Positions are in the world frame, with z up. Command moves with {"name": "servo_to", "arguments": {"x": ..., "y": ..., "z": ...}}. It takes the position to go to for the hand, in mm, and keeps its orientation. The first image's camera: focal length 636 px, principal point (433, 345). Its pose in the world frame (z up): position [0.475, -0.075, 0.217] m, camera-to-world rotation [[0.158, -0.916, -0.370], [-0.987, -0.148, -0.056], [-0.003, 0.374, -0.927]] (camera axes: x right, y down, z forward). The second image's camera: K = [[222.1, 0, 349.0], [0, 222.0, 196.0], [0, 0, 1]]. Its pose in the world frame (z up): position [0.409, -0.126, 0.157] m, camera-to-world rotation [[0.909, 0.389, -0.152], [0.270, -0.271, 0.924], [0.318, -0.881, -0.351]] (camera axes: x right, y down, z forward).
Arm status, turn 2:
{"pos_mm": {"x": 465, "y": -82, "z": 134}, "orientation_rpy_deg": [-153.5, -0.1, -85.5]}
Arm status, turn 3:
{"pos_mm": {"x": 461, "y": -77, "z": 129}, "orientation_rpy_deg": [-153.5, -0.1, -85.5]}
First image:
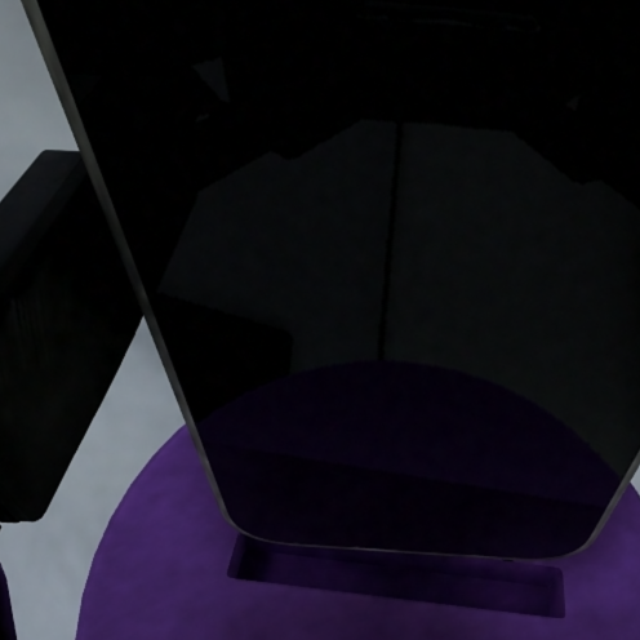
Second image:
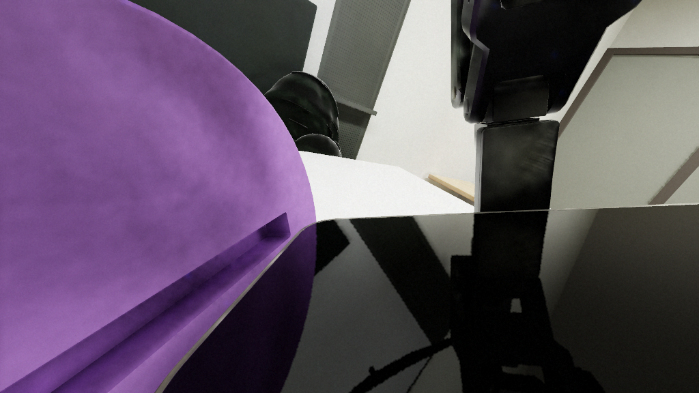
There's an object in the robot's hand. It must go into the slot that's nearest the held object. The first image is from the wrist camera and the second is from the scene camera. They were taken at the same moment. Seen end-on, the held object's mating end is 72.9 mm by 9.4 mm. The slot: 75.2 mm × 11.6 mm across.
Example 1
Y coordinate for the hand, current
-77 mm
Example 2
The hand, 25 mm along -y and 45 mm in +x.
{"name": "servo_to", "arguments": {"x": 506, "y": -102, "z": 129}}
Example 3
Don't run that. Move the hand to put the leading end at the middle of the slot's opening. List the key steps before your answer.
Now at {"x": 461, "y": -77, "z": 129}
Move by {"x": -13, "y": 0, "z": -3}
x: 461 - 13 = 448
y: -77 + 0 = -77
z: 129 - 3 = 126
Answer: {"name": "servo_to", "arguments": {"x": 448, "y": -77, "z": 126}}
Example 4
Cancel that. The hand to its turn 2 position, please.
{"name": "servo_to", "arguments": {"x": 465, "y": -82, "z": 134}}
